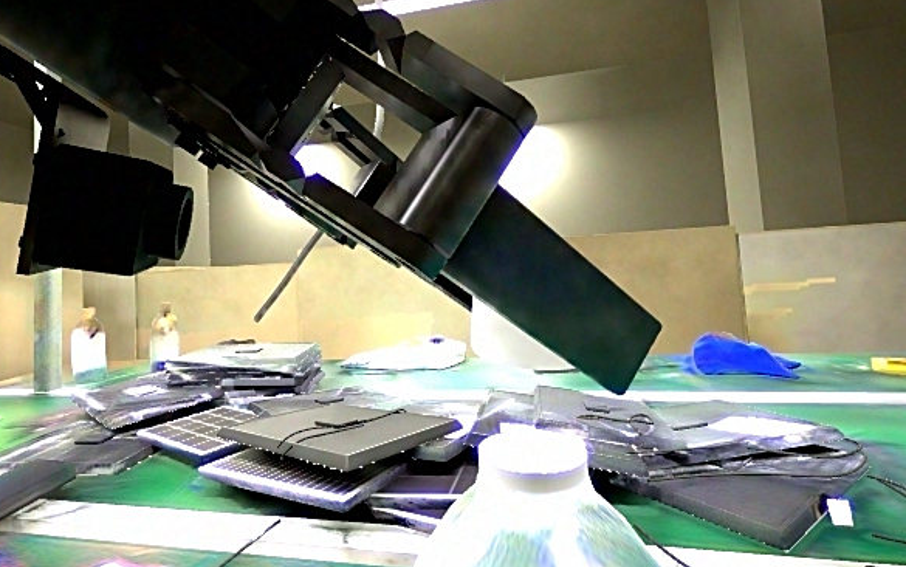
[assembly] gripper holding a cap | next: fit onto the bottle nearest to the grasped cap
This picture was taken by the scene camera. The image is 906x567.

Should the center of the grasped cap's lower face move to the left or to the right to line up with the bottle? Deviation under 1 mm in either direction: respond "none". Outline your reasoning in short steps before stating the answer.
Leading end at [532, 349], bottle at [531, 449]
Gap along the axis ≈ 28.0 mm
Pushed straight on, it lands at [539, 447]
Its miss has a component of 8.9 px to the right
Scale that way ≈ 3.59 px/mm
Offset = 8.9 / 3.59 = 2.5 mm
Answer: Left

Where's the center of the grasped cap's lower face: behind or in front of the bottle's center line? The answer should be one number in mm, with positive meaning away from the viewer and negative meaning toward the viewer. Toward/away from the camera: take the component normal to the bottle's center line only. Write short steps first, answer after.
Leading end at [532, 349], bottle at [531, 449]
Gap along the axis ≈ 28.0 mm
Pushed straight on, it lands at [539, 447]
Its miss has a component of 2.5 px away from the viewer
Scale that way ≈ 1.36 px/mm
Offset = 2.5 / 1.36 = 1.8 mm
Answer: 1.8

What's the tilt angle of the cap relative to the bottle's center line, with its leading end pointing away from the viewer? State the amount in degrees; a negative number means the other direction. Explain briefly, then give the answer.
If it were straight, the cap would be seen about 80° from end-on
It's seen about 73° from end-on
Its back end leans 80 - 73 = 7° toward the viewer, so its leading end points away from the viewer
Answer: 7

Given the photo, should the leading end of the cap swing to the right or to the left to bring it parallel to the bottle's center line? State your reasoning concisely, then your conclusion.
Leading end at [532, 349]
10 mm back along its center line: [532, 315]
If it were straight, that would be at [530, 315]
The difference has a component of 2.7 px to the right
At about 3.52 px/mm, that's 2.7 / 3.52 = 0.8 mm
Its back end leans asin(0.8 / 10) = 5° that way, so its leading end points to the left
Answer: Right
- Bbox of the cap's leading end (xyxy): [471, 333, 598, 370]
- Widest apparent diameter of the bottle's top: 110 px
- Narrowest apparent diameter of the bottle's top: 42 px
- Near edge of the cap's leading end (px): [534, 370]
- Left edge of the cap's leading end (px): [471, 345]
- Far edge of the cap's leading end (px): [531, 333]
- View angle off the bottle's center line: 69°
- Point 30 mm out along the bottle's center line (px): [523, 344]
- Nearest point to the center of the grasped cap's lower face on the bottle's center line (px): [524, 350]
